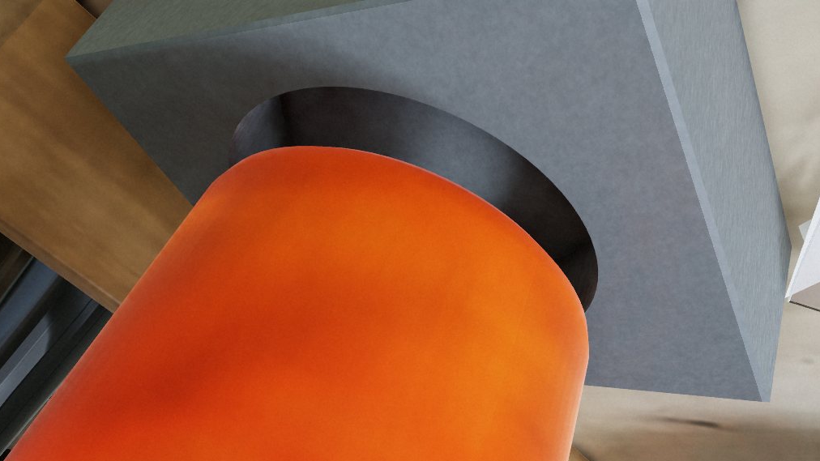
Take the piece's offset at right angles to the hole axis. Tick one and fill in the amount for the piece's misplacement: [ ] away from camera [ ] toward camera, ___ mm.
Toward camera, 7.4 mm
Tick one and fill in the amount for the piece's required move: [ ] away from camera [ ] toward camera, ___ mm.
Away from camera, 7.4 mm
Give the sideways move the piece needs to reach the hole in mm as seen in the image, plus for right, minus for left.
-1.7 mm
